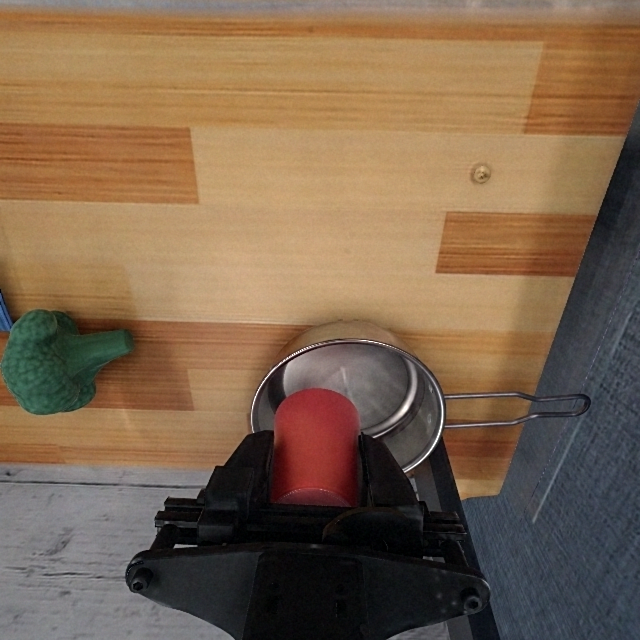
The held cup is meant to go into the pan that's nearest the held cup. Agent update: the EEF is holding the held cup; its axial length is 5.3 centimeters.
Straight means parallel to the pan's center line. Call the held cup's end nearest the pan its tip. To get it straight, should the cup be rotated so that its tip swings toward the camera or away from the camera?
Toward the camera
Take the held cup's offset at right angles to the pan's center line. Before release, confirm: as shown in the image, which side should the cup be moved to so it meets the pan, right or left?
Right
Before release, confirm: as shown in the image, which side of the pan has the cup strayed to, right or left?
Left
